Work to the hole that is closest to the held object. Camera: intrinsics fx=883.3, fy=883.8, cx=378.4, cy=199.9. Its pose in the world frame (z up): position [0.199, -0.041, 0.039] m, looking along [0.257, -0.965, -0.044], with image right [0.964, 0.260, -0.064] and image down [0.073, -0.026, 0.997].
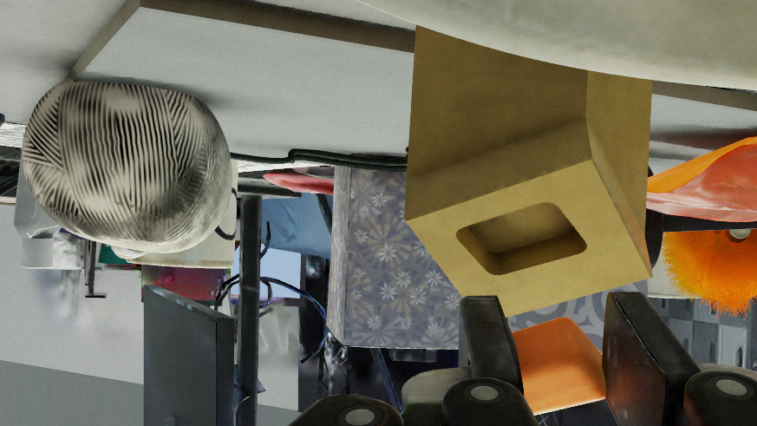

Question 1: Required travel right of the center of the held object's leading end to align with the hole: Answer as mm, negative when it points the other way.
-2.2
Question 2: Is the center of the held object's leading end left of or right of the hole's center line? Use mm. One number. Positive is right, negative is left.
2.2
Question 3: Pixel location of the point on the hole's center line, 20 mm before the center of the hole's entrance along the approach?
(526, 309)
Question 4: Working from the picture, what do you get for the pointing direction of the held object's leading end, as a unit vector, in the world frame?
[0.20, -0.69, -0.70]
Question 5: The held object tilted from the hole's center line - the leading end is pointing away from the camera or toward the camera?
Away
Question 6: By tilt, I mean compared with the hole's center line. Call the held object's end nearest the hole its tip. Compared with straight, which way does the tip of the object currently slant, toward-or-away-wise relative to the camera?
Away from the camera
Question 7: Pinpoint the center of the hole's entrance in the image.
(521, 240)
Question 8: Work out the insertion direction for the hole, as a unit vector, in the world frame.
[0.19, -0.65, -0.74]
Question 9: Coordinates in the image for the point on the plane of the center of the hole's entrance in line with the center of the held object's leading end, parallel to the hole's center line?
(530, 240)
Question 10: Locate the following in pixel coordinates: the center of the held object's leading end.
(539, 345)
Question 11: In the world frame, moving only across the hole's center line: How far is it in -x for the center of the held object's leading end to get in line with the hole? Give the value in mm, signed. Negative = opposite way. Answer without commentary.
2.0
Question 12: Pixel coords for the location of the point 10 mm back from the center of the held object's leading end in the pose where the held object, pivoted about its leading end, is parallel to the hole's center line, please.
(543, 387)
